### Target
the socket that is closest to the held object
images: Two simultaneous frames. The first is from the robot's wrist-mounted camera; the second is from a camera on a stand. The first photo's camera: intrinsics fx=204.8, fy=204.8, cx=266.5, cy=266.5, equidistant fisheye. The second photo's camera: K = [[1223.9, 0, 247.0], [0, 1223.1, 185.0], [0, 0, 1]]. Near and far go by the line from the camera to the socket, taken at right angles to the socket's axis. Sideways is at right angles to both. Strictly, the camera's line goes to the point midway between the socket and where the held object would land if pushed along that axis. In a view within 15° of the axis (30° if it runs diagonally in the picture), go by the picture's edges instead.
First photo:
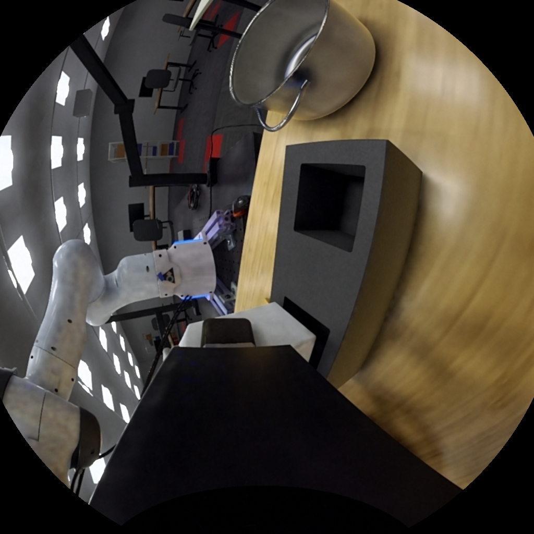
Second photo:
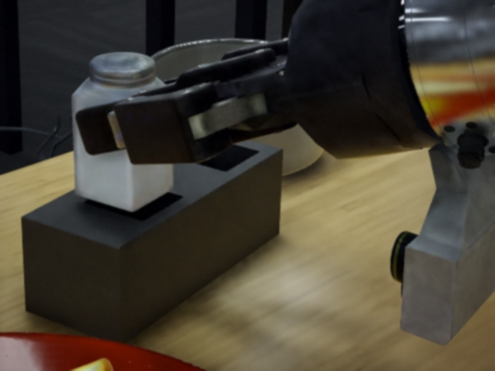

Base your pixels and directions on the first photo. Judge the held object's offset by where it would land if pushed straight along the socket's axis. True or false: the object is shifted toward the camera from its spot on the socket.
False
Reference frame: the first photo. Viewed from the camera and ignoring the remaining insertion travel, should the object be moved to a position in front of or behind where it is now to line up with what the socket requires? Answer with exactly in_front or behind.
in_front
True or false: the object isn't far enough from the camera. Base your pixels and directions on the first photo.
False
